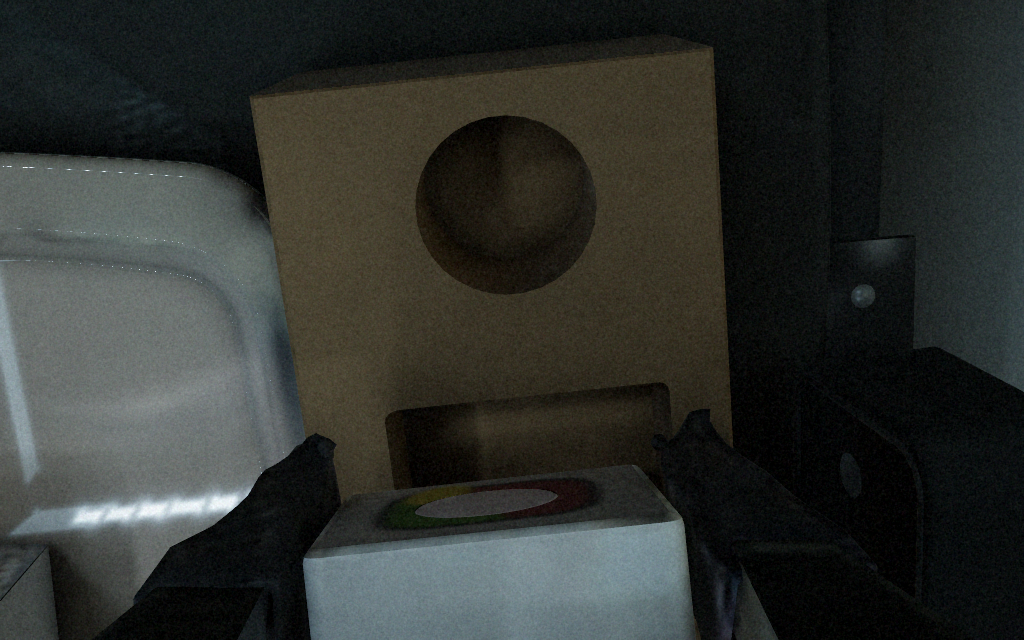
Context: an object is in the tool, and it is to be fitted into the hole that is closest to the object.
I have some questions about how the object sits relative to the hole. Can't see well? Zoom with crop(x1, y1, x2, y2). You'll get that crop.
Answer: crop(120, 50, 710, 640)
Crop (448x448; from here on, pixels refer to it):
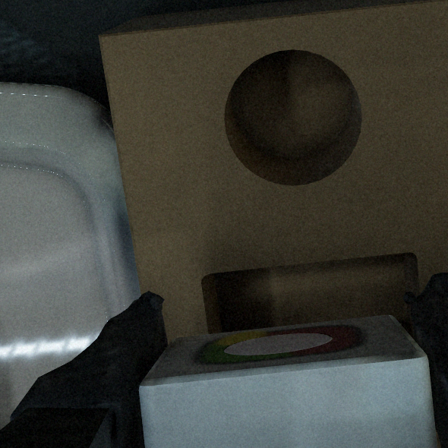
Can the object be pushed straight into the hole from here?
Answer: Not yet. Swing the object's tail end 15 degrees away from the viewer, pivoting on its leading end. Shift the object 5.2 mm to the right and 2.1 mm toward the viewer. Then guide it straight in.
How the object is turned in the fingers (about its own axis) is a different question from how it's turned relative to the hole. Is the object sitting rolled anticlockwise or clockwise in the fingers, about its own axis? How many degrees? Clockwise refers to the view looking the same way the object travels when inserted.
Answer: Anticlockwise, 3 degrees
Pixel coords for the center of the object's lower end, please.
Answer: x=289, y=387
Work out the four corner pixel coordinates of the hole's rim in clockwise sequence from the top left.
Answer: x=199, y=273, x=416, y=251, x=424, y=369, x=216, y=391
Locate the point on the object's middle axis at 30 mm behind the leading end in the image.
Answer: x=288, y=439
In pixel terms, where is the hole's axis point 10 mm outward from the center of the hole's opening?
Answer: x=316, y=346
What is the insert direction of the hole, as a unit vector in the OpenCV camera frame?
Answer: [-0.02, -0.28, 0.96]
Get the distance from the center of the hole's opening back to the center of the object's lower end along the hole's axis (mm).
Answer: 20.6 mm
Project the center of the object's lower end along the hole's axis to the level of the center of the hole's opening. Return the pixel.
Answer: x=287, y=334
